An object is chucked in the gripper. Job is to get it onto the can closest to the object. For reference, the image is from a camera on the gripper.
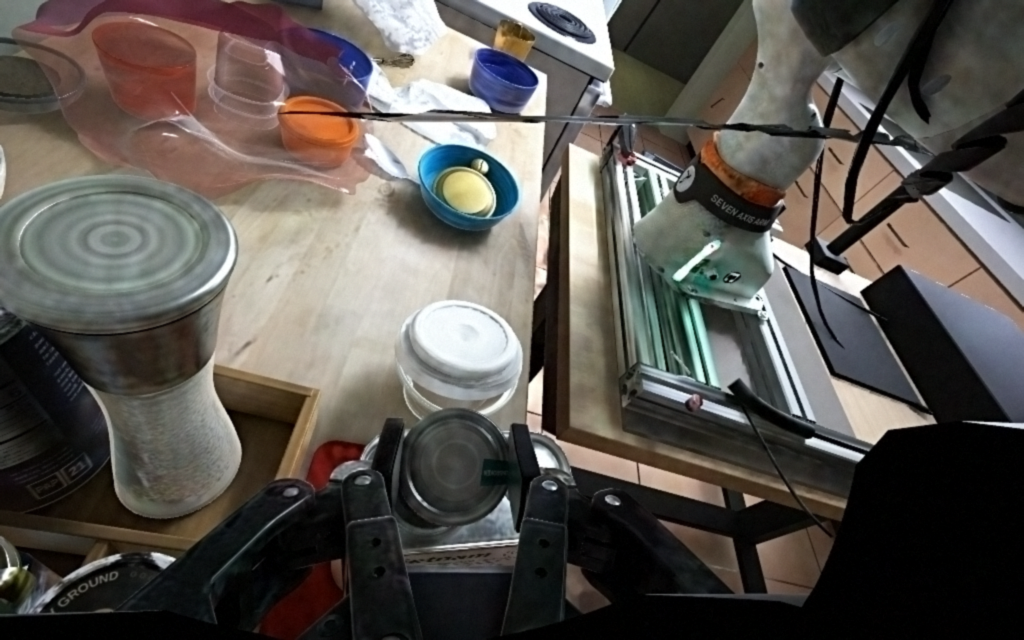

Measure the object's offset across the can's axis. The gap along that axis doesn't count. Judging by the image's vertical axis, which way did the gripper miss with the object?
Down
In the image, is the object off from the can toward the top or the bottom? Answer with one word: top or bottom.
bottom
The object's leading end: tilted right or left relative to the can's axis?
Right
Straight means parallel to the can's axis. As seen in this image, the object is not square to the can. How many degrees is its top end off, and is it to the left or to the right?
10 degrees, to the left
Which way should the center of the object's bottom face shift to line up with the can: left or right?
Right
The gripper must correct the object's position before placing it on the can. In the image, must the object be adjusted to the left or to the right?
To the right
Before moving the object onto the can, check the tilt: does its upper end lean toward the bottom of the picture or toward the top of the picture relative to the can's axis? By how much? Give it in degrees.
Down, 14°
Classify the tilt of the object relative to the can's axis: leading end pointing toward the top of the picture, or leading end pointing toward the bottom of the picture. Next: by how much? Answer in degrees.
Up, 14°
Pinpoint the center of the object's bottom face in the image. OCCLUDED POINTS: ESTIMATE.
(453,468)
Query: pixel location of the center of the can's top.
(433,479)
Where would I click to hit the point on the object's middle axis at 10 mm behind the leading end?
(455,464)
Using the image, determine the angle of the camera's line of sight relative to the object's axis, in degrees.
9°
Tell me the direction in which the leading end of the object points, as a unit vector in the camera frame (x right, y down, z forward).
[-0.21, 0.42, 0.88]
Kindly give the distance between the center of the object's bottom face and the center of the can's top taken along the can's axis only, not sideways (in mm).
40.8 mm
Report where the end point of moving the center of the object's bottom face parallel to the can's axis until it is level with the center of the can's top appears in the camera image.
(426,501)
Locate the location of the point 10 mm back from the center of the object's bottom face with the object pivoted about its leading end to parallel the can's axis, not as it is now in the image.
(461,458)
